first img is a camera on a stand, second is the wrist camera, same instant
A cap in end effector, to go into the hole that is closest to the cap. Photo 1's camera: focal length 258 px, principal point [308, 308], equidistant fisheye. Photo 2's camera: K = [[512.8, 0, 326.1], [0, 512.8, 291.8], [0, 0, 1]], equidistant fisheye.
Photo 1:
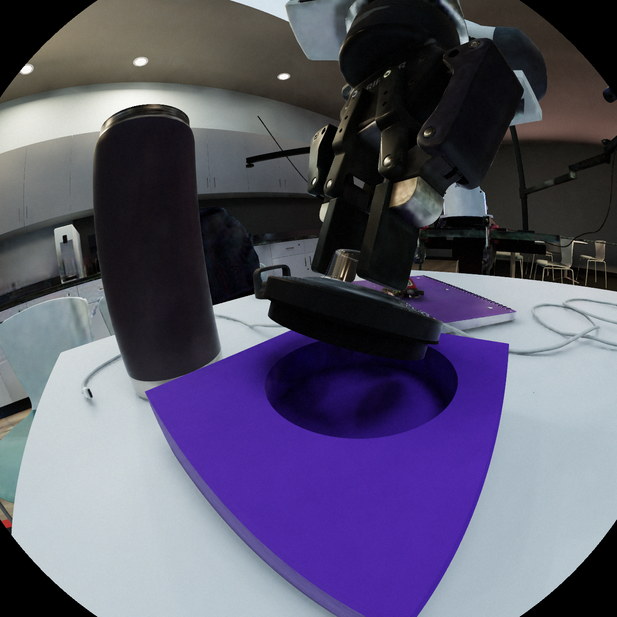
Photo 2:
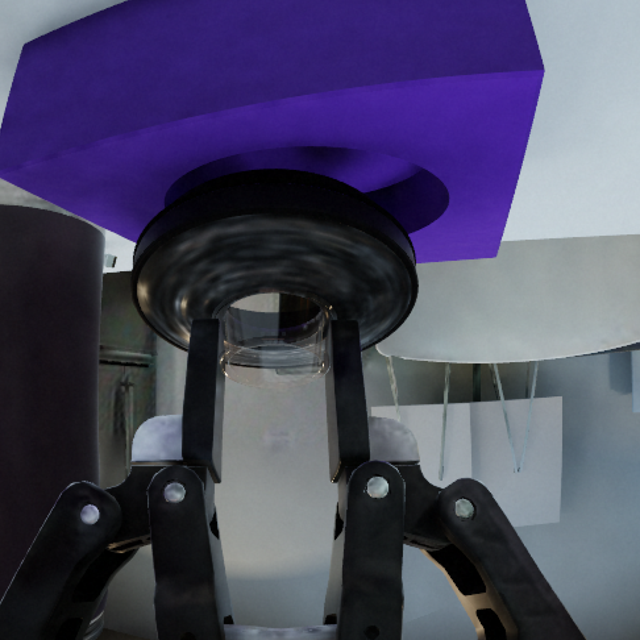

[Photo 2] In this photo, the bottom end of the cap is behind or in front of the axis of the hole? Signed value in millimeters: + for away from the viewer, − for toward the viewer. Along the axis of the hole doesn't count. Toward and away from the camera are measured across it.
-0.2

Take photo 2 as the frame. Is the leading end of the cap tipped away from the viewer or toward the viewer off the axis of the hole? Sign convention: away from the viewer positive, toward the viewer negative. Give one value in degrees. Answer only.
23

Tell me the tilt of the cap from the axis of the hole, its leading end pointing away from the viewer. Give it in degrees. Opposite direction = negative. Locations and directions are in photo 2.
23
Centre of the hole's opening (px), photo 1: [361, 370]
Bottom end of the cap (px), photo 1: [346, 333]
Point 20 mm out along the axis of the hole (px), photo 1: [359, 326]
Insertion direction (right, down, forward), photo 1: [0.10, 0.96, 0.26]
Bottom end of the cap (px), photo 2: [274, 260]
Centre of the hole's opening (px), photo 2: [307, 211]
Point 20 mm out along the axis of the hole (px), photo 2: [307, 278]
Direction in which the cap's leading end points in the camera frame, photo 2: [-0.06, -0.83, 0.56]
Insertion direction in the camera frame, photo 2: [-0.02, -0.98, 0.19]
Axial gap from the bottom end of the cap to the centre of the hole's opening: 14.6 mm
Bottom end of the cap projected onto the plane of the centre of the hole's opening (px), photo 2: [274, 211]
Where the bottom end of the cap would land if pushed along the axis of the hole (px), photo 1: [348, 362]
